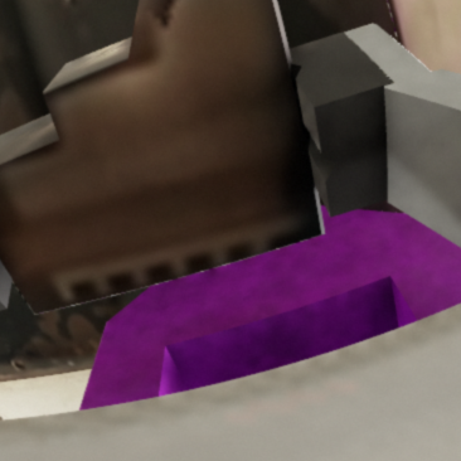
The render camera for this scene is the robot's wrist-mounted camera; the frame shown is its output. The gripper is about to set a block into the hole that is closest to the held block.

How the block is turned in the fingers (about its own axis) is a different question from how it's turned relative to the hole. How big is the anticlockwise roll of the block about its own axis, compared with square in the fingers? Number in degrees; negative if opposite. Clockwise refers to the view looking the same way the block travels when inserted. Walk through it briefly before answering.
Across its leading end, its midline runs from x=42, y=287 to x=312, y=209
Square in the fingers, that would run from x=42, y=286 to x=312, y=209
So it's rolled about 0°
Answer: 0

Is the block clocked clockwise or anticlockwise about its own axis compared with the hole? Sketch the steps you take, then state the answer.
Across its leading end, its midline runs from x=42, y=287 to x=312, y=209
Matched to the hole, that would run from x=43, y=283 to x=314, y=212
So it's rolled about 2° anticlockwise
Answer: anticlockwise

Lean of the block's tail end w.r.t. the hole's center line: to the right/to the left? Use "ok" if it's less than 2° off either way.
ok

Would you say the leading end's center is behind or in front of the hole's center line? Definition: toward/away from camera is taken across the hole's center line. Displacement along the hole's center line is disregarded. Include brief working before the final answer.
Leading end at x=171, y=252, hole at x=282, y=340
Gap along the axis ≈ 27.1 mm
Pushed straight in, it lands at x=223, y=366
Its miss has a component of 2.0 px toward the viewer
Scale that way ≈ 3.29 px/mm
Offset = 2.0 / 3.29 = 0.6 mm
Answer: in front

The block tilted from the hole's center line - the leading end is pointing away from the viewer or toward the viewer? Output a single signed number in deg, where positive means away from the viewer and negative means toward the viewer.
9

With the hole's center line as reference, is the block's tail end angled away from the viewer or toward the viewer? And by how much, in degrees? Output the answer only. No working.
toward, 9°

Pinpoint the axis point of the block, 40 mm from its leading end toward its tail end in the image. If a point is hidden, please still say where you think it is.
x=74, y=18

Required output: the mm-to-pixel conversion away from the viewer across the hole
3.3

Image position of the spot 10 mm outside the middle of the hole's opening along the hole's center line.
x=268, y=301

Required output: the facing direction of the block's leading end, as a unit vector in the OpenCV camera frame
[0.32, 0.84, 0.43]

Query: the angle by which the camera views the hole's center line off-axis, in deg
50°
